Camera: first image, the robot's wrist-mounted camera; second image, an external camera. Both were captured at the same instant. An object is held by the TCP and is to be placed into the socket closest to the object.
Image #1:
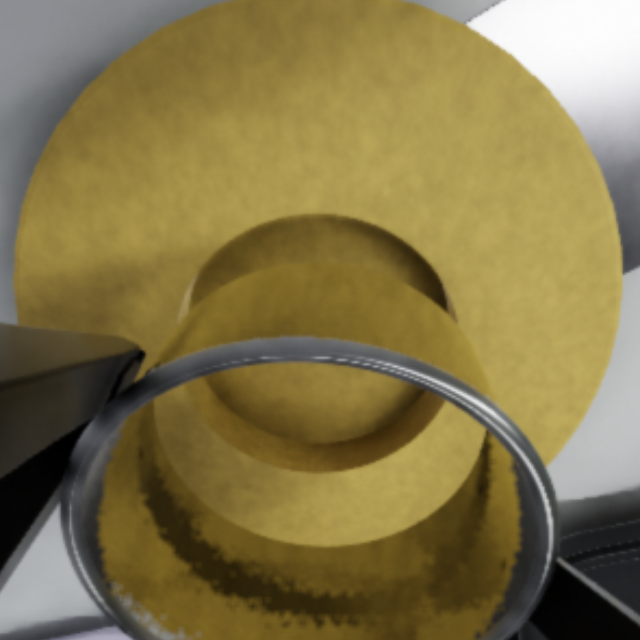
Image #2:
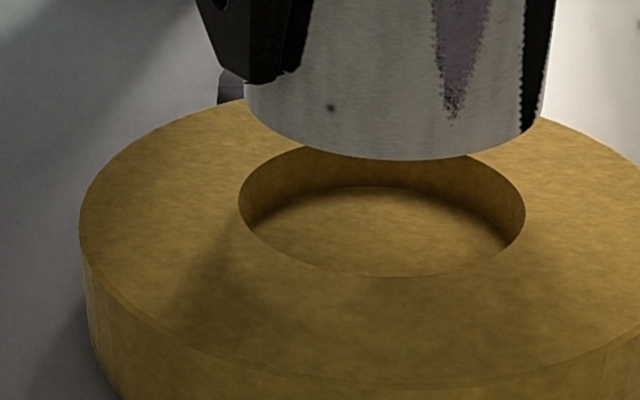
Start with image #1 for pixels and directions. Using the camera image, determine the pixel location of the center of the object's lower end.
(318, 429)
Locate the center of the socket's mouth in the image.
(317, 361)
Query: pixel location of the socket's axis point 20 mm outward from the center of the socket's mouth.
(316, 405)
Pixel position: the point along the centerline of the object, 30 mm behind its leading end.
(308, 538)
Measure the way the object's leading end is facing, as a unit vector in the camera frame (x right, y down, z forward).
[0.05, -0.57, 0.82]
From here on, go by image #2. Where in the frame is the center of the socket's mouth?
(381, 199)
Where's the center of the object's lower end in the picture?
(392, 89)
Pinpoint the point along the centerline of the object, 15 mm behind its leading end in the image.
(395, 25)
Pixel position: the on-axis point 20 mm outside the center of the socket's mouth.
(385, 120)
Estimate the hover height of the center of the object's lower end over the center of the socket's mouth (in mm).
27.6 mm
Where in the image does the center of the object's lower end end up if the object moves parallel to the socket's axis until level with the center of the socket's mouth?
(386, 199)
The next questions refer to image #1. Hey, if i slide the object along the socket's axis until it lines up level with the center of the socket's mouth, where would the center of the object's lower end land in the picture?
(320, 365)
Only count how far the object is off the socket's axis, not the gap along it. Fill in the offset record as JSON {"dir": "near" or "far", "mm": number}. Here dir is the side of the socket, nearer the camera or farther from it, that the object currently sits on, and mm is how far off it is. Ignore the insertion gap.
{"dir": "far", "mm": 1.0}
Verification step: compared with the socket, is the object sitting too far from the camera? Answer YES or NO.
YES
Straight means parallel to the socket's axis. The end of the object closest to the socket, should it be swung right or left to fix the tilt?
It should be swung left.
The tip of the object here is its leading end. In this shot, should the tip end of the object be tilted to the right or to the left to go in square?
It should be tilted to the left.
